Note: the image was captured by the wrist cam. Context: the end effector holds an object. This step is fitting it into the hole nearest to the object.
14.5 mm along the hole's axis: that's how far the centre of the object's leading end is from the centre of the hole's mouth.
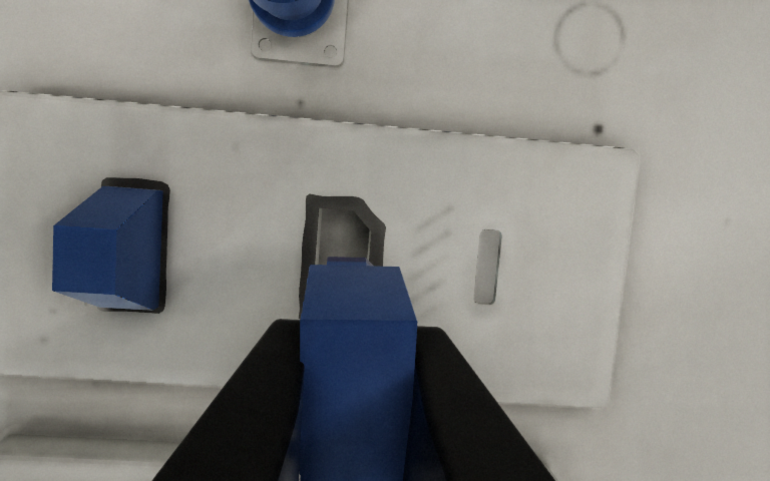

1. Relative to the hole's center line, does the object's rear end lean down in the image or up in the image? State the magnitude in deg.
down, 11°
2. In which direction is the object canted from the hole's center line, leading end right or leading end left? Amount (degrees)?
left, 1°
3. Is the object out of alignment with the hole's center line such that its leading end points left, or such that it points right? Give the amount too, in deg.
left, 1°
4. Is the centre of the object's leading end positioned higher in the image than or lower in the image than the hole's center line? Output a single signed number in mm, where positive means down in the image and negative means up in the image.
5.6
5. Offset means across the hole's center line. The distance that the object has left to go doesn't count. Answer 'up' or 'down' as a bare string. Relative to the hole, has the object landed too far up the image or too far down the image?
down
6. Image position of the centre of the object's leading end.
(351, 307)
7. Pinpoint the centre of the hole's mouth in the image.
(342, 260)
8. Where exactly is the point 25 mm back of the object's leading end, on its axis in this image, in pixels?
(355, 400)
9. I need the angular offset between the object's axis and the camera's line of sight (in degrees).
24°
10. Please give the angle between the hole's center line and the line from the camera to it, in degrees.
8°
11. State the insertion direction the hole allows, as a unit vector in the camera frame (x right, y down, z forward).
[-0.06, -0.09, 0.99]
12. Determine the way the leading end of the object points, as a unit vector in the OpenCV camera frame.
[-0.08, -0.28, 0.96]
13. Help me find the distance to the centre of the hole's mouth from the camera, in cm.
9.4 cm
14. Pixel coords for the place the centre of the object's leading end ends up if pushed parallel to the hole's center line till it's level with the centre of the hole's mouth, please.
(351, 290)
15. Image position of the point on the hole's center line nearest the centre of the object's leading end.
(339, 272)
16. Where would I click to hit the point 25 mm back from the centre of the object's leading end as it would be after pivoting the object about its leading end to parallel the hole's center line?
(350, 360)
